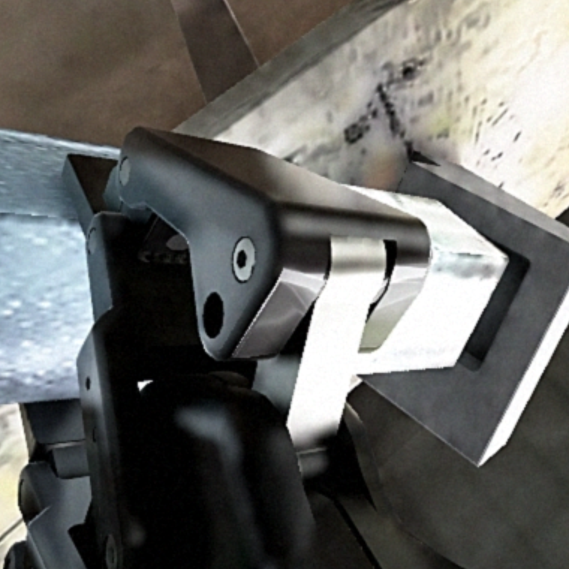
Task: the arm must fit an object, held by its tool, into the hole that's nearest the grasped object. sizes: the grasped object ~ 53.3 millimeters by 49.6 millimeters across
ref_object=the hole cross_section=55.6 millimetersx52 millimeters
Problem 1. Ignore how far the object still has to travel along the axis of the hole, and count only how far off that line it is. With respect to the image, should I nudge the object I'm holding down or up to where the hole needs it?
down
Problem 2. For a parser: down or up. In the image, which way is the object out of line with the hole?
up
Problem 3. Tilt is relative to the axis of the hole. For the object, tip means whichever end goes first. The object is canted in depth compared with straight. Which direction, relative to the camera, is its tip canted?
Toward the camera
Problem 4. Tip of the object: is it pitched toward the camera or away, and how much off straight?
Toward, 16.3°
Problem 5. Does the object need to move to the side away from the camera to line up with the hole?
Yes
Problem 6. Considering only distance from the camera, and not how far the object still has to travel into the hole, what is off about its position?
It is too close to the camera
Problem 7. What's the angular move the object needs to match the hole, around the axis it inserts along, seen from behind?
3.9 degrees counterclockwise
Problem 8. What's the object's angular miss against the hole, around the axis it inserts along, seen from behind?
3.9 degrees clockwise
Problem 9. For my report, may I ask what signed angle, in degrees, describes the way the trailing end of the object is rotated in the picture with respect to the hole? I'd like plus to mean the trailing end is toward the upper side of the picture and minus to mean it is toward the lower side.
+9.0°
